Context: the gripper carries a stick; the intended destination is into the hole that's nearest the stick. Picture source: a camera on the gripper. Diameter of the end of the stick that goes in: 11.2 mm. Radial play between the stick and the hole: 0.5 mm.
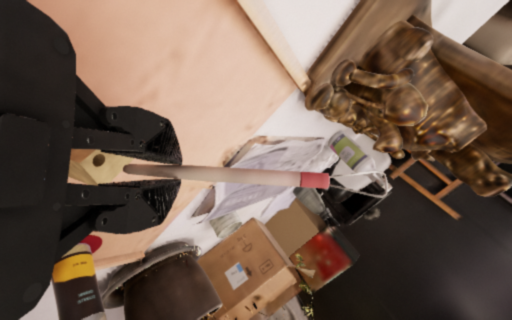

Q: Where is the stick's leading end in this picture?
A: (125, 168)
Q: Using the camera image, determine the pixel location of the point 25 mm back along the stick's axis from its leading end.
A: (153, 170)
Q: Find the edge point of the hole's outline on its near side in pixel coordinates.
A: (93, 158)
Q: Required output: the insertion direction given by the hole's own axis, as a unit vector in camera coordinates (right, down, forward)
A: [-0.93, -0.27, 0.25]
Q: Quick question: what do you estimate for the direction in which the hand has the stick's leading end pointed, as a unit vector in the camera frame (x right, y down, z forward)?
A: [-1.00, -0.05, 0.07]
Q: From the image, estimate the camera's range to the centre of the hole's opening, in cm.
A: 24.8 cm
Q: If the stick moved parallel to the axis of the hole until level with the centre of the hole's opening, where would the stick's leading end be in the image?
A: (96, 158)
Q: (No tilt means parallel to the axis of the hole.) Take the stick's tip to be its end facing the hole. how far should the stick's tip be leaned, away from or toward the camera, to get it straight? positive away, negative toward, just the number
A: +7°
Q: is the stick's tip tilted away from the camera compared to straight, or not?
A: no
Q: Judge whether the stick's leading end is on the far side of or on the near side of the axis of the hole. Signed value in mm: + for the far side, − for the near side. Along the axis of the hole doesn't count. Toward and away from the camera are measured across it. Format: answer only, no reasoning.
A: -2.6
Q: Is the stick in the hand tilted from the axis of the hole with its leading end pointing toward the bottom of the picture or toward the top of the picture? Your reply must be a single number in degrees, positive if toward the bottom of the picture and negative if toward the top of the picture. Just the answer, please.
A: 15
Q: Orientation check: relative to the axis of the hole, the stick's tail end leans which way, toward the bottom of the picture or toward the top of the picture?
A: Up
